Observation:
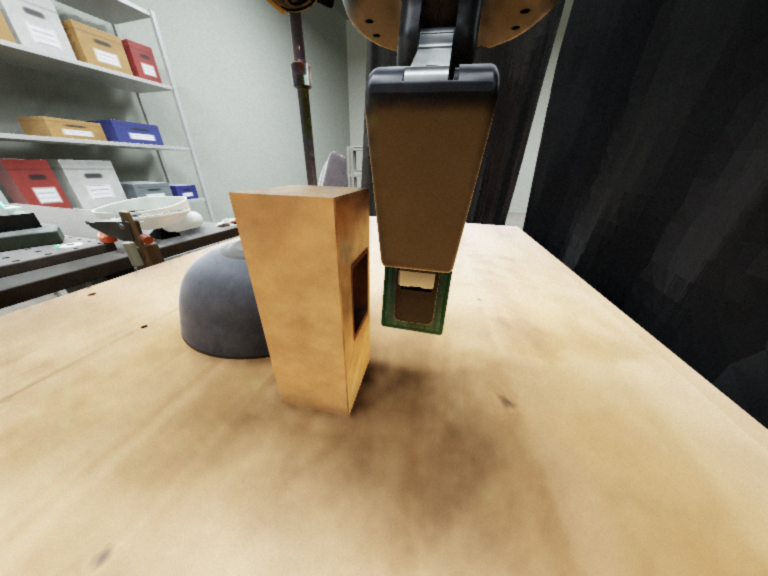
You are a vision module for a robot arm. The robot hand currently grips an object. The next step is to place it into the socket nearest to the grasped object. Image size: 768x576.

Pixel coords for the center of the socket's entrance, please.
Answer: (360, 293)

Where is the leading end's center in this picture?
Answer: (386, 289)

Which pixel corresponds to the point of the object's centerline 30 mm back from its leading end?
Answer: (436, 295)

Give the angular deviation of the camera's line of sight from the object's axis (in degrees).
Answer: 80 deg

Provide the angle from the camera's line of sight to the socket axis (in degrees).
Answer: 75 deg

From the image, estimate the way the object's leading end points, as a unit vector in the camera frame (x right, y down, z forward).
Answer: [-0.98, -0.13, 0.18]

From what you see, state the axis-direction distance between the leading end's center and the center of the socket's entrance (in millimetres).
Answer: 13.0 mm

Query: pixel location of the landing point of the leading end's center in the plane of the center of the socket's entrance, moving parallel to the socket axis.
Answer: (366, 287)

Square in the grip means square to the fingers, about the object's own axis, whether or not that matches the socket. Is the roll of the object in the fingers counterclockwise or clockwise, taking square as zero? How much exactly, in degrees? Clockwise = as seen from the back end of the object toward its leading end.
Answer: clockwise, 11 deg

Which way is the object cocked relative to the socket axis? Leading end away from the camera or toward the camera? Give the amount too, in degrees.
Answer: away, 1 deg

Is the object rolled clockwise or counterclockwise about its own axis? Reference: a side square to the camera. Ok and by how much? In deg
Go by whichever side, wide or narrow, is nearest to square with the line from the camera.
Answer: counterclockwise, 19 deg

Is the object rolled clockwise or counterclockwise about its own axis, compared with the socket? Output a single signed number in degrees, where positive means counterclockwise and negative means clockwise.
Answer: -9

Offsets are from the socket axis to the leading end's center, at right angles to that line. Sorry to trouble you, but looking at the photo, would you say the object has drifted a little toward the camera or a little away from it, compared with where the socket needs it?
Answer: away

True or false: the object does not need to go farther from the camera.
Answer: True
